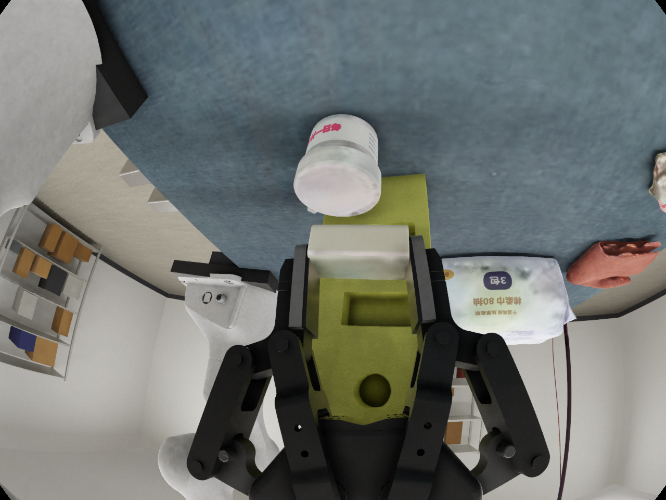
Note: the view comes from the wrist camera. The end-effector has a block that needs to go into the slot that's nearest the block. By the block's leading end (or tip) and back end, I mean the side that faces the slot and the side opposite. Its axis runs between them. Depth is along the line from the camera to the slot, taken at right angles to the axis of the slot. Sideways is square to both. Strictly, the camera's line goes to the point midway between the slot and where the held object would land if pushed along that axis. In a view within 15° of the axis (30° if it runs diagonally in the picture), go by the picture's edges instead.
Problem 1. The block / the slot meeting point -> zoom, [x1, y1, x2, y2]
[260, 160, 450, 350]
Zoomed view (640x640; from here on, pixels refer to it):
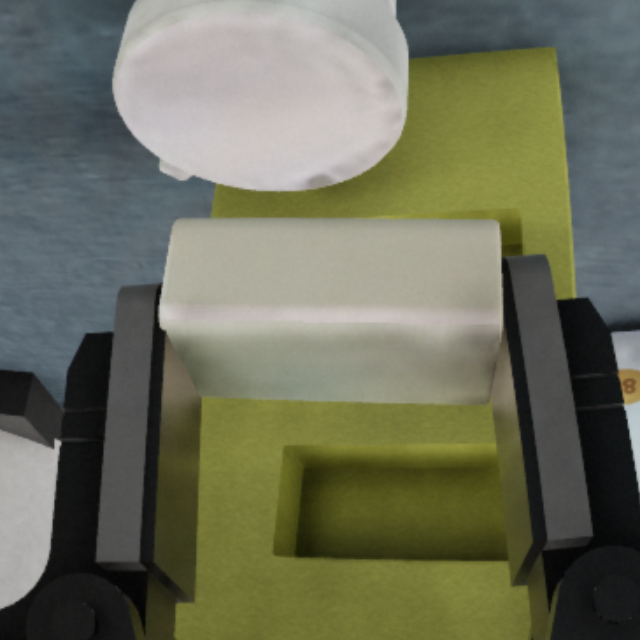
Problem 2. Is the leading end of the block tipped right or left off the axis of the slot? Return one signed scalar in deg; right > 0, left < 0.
-8
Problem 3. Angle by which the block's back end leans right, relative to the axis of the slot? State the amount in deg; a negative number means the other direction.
8
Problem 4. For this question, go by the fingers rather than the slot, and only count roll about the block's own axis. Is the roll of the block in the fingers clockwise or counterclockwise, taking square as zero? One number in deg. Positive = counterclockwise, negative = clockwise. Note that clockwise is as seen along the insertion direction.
-6
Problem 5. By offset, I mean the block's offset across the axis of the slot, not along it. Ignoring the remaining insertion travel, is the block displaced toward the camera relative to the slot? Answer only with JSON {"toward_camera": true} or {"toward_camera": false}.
{"toward_camera": false}
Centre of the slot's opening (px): [398, 501]
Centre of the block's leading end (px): [344, 354]
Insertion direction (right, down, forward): [0.31, 0.45, 0.84]
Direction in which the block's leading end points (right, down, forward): [0.16, 0.47, 0.87]
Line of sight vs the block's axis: 25°
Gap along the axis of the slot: 48.4 mm
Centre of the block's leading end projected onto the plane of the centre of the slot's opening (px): [400, 457]
